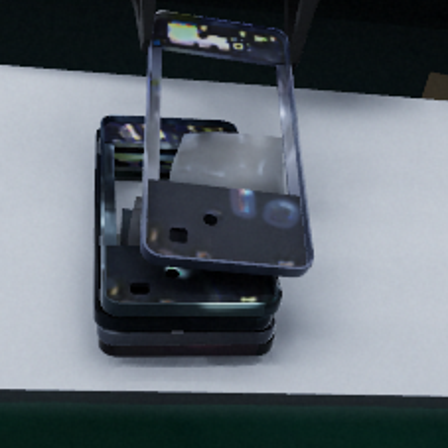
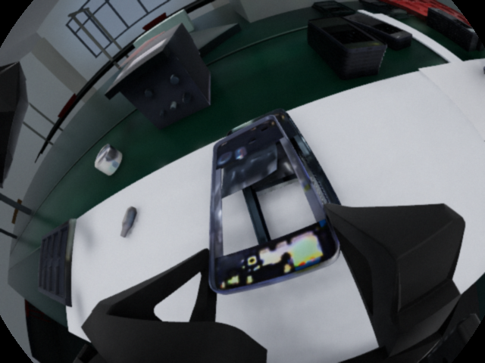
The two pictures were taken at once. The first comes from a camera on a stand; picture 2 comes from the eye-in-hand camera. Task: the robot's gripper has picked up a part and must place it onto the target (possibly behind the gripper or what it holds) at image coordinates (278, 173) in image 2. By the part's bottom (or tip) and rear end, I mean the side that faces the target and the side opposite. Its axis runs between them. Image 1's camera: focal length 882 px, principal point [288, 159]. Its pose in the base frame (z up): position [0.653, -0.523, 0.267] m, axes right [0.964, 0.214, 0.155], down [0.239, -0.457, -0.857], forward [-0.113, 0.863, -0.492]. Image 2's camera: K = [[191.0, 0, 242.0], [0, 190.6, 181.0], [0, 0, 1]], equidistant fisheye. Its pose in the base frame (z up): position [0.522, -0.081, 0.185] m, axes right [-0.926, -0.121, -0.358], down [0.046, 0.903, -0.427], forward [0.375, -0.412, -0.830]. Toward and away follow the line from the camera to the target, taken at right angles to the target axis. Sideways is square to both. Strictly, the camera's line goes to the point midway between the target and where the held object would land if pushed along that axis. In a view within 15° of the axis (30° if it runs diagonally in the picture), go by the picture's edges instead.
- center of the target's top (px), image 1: [180, 197]
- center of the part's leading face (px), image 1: [222, 135]
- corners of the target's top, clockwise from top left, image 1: [99, 114], [235, 121], [287, 306], [100, 306]
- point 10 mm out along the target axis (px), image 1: [182, 180]
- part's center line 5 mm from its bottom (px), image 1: [224, 129]
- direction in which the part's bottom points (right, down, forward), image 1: [-0.26, 0.66, 0.71]
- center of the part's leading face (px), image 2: [255, 181]
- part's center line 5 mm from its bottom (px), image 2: [252, 177]
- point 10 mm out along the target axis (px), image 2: [276, 168]
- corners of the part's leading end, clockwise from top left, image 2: [216, 148], [275, 118], [345, 259], [215, 297]
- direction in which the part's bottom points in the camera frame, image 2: [0.47, 0.63, 0.62]
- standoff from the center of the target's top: 28 mm
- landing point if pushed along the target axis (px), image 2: [264, 194]
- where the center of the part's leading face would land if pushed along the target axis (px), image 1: [215, 182]

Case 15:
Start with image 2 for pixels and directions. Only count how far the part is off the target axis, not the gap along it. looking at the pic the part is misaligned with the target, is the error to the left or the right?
to the left

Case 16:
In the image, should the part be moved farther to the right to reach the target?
Yes

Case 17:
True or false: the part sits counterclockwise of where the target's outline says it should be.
False.

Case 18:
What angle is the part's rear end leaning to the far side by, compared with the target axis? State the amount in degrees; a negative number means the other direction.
18

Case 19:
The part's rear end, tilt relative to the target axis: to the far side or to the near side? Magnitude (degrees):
far side, 18 deg

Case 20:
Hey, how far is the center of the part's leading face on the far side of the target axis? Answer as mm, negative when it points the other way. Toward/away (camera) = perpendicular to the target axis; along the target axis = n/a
-13

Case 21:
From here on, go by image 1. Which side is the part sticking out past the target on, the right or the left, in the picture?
right

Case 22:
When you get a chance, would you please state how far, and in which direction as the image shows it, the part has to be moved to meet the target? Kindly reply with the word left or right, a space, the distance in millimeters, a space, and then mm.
left 17 mm

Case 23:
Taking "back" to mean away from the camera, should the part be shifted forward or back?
forward

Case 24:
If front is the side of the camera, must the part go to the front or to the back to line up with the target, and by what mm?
To the front, 18 mm.
